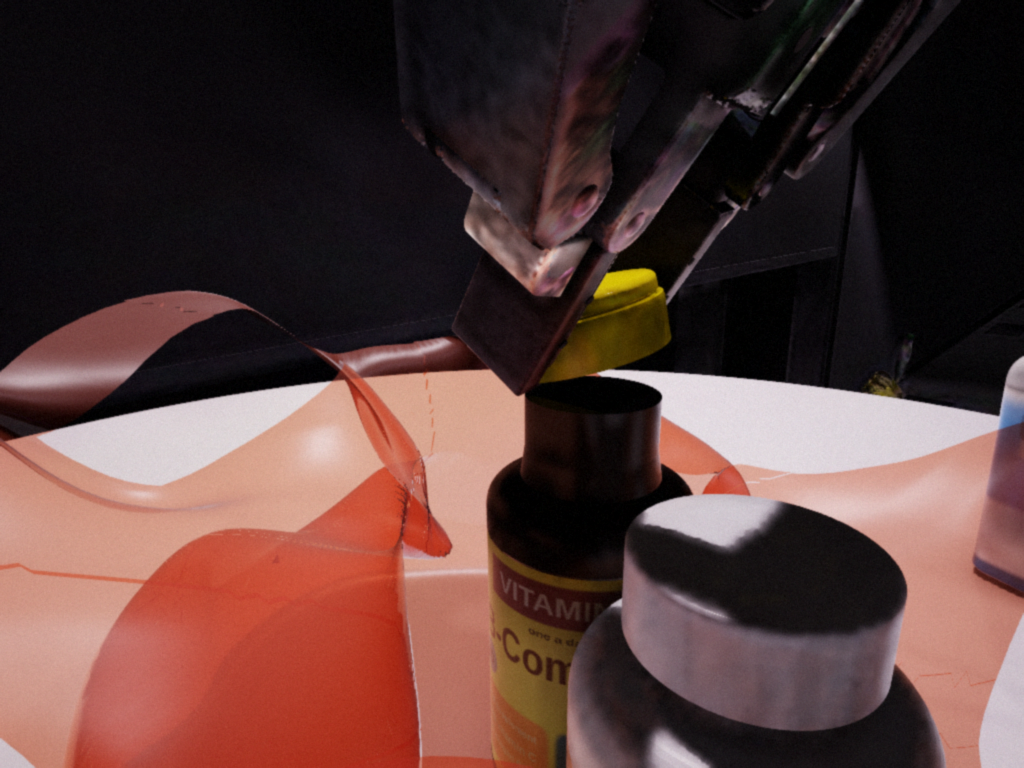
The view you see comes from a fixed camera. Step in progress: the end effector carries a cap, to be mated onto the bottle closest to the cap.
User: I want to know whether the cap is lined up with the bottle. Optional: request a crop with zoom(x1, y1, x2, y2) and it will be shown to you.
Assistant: zoom(430, 150, 740, 460)
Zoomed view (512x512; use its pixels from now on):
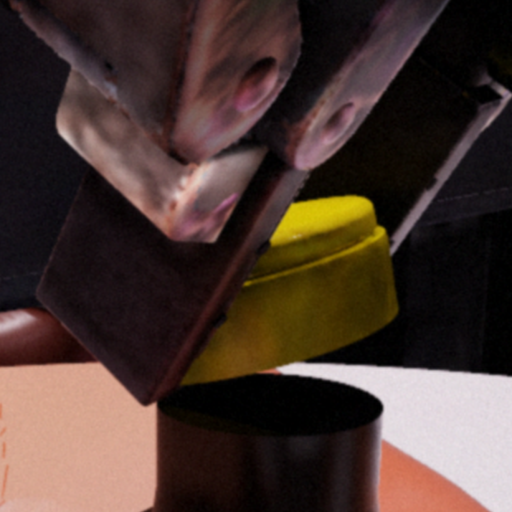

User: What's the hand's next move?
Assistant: Swing the cap's rear end 14° to the right, pivoting on its bottom. Shift the cap 2.4 mm to the right. Then guide it straight on.

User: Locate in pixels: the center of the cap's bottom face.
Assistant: [252, 338]

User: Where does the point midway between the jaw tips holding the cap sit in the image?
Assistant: [210, 304]

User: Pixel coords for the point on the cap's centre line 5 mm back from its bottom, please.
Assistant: [244, 303]

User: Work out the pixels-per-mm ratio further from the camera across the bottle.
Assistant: 2.0

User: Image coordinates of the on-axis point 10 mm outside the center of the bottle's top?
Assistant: [269, 331]

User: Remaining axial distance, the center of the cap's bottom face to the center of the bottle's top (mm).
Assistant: 8.9 mm

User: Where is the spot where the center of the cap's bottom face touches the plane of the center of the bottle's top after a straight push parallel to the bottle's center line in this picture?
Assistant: [250, 399]

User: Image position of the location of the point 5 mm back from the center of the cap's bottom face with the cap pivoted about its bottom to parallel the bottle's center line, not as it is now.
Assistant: [253, 302]
